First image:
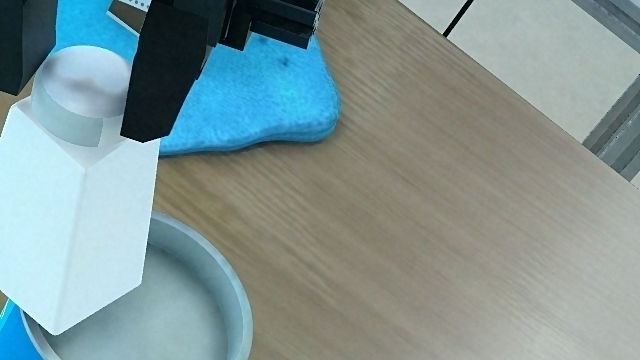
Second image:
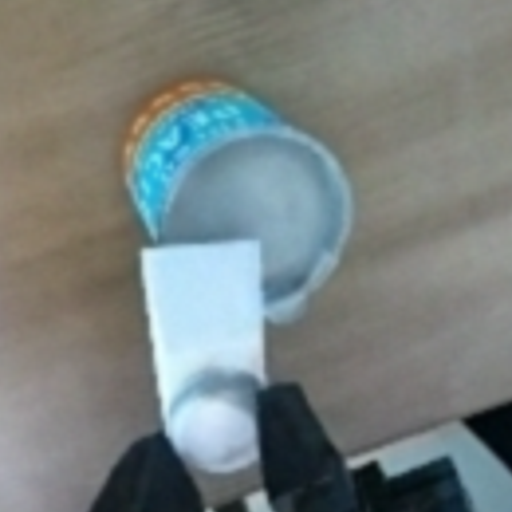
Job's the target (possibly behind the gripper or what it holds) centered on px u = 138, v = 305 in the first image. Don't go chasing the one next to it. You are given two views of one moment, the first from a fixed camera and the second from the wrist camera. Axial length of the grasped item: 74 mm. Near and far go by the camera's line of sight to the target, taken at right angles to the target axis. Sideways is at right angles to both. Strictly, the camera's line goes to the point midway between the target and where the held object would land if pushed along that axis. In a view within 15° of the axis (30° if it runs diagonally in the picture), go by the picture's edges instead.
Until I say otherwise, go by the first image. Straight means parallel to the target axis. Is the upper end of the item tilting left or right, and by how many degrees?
Left, 9 degrees
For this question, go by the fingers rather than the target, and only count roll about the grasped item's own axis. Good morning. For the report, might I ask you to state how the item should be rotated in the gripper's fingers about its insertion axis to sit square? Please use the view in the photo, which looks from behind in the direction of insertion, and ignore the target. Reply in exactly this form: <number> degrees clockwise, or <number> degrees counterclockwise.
25 degrees counterclockwise
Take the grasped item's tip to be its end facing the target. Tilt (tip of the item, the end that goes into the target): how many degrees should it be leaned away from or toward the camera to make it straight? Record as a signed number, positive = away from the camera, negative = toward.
2°
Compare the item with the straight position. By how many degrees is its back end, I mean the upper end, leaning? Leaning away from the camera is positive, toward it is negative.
+2°
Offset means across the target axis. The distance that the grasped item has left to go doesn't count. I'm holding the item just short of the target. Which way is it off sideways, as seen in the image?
Left.
